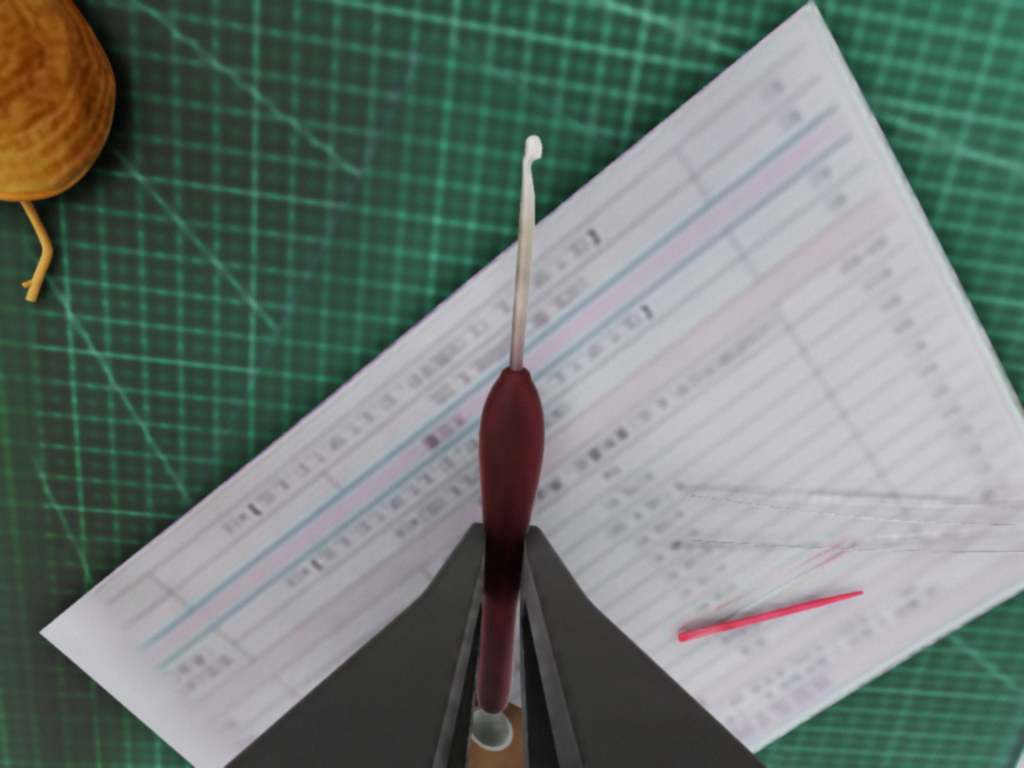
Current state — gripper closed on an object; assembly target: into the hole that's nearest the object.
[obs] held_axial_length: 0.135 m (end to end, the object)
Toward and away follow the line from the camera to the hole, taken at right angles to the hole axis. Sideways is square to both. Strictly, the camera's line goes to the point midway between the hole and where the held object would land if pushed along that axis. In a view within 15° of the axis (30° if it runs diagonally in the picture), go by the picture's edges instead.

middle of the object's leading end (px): (492, 706)
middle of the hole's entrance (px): (489, 727)
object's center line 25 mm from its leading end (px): (496, 647)
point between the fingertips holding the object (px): (503, 546)
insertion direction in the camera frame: [-0.38, 0.80, 0.47]
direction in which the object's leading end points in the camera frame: [-0.06, 0.86, 0.50]
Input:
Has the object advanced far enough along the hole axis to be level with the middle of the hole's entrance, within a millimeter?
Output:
yes
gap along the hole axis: 0.9 mm
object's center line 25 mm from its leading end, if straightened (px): (530, 652)
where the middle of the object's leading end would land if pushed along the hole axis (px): (491, 708)
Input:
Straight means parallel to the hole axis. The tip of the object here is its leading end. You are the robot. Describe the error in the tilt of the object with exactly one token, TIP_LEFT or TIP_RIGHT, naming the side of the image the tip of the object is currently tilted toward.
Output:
TIP_RIGHT
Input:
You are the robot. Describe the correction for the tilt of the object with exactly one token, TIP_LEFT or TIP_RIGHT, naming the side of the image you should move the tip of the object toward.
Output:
TIP_LEFT
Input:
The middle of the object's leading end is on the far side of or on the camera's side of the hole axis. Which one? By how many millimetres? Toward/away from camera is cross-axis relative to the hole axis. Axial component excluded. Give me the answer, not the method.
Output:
4.1 mm to the far side
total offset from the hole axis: 4.7 mm
